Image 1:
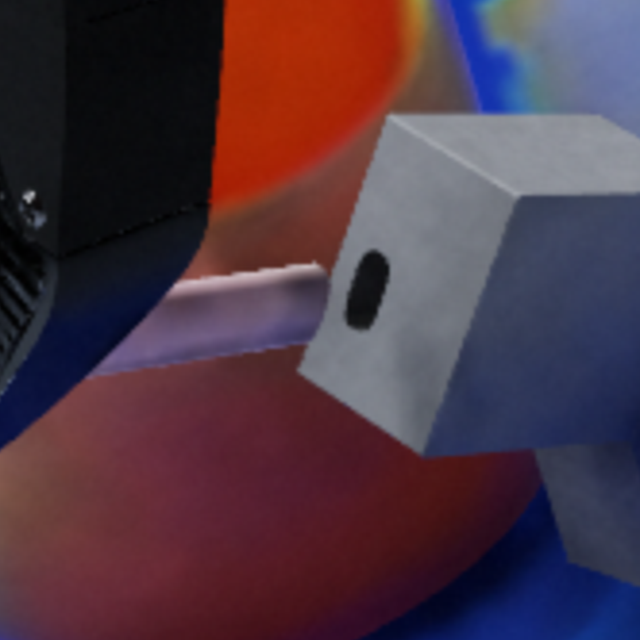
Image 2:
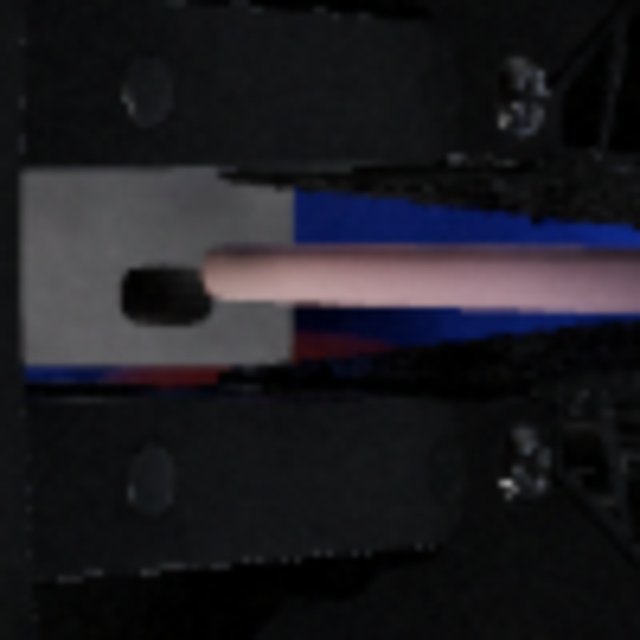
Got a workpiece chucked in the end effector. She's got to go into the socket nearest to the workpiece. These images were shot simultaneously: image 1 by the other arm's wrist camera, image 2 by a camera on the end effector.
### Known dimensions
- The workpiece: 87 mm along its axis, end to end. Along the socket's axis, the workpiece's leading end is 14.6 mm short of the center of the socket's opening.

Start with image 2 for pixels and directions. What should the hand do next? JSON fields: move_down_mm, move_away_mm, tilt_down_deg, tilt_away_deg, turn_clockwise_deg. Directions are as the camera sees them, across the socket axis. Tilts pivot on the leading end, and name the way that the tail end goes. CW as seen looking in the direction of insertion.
{"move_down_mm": 3.2, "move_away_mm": 0.5, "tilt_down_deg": 2, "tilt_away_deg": -3, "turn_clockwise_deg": 0}
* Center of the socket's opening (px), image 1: (367, 291)
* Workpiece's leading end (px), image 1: (317, 302)
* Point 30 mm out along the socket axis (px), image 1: (231, 297)
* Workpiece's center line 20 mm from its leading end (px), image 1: (225, 316)
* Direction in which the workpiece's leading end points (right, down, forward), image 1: [0.70, -0.23, 0.67]
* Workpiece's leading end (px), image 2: (237, 271)
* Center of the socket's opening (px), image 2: (167, 296)
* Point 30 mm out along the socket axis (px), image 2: (321, 311)
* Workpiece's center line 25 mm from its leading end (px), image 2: (388, 275)
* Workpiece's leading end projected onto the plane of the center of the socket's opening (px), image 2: (165, 265)
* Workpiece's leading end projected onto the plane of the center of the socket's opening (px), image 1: (382, 299)
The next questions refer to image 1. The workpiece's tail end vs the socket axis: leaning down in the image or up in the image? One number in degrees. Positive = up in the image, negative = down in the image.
-4
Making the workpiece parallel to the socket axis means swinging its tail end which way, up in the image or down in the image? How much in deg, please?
4 degrees up
